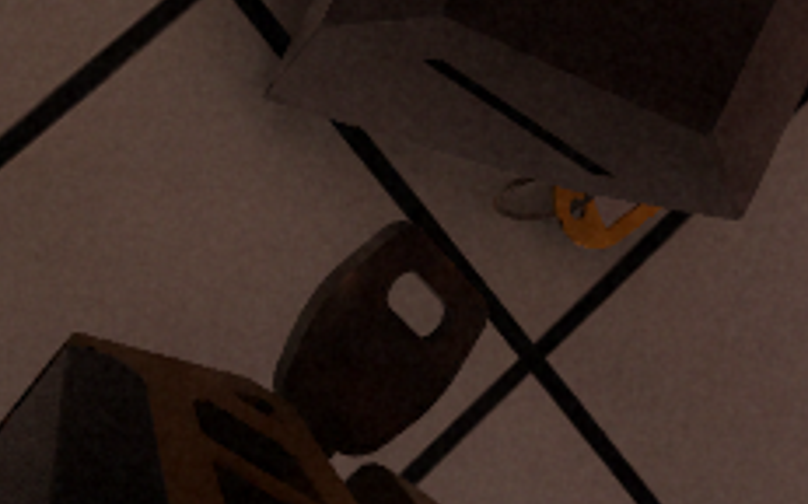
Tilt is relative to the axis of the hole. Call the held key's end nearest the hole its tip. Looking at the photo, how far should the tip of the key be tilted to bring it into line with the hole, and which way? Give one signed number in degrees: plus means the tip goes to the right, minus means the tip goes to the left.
-12°
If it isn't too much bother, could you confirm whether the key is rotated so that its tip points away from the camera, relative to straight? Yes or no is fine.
Yes
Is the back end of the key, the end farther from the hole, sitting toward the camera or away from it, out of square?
Toward the camera
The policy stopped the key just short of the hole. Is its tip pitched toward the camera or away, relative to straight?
Its tip is pitched away from the camera.
